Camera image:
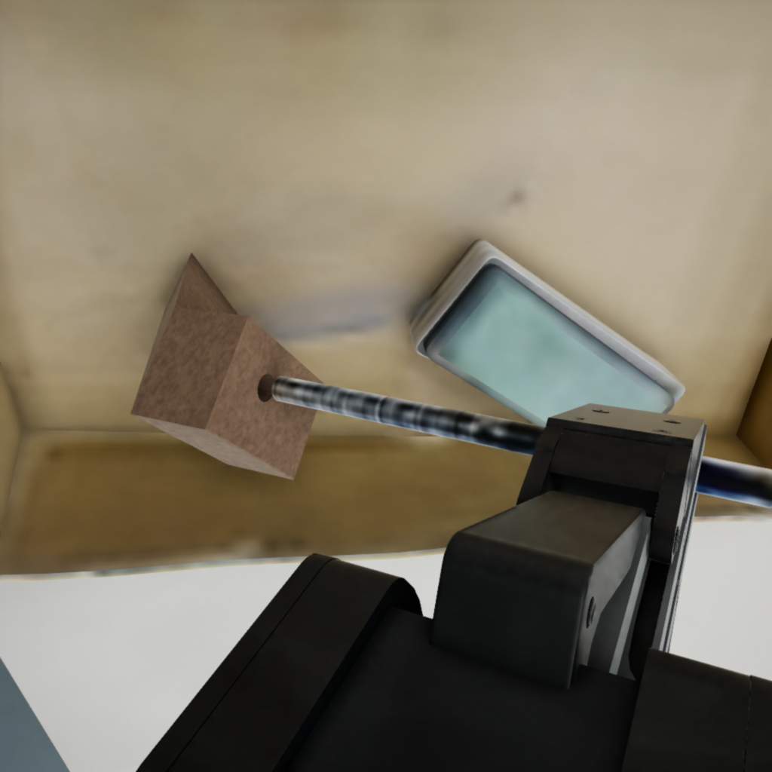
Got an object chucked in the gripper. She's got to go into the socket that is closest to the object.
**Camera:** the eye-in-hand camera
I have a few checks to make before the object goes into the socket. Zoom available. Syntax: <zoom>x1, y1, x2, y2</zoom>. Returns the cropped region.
<zoom>220, 320, 370, 470</zoom>
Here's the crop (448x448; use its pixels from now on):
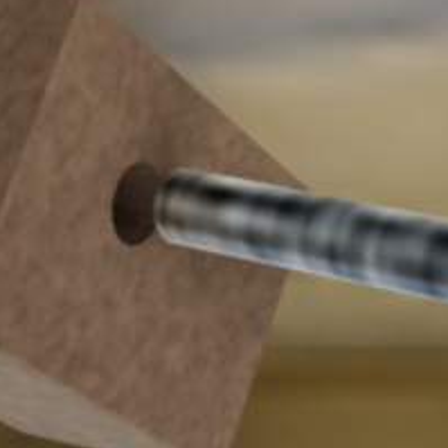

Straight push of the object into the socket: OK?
No. Tilt the object's back end 4° farther from the camera, pivoting on its leading end. Shift the object 1 mm down in the image and 2 mm closer to the camera. Then push it straight in.

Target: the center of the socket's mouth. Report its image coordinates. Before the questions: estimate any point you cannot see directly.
[137, 203]

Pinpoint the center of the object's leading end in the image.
[171, 204]

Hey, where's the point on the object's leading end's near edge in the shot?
[148, 199]

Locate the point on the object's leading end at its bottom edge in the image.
[164, 241]

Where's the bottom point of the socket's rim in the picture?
[130, 246]

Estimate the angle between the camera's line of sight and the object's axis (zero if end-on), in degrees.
52

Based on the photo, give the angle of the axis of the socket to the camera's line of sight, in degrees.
55

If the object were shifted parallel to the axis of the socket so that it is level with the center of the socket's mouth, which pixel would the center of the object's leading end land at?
[147, 199]

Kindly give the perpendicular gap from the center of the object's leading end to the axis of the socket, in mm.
2
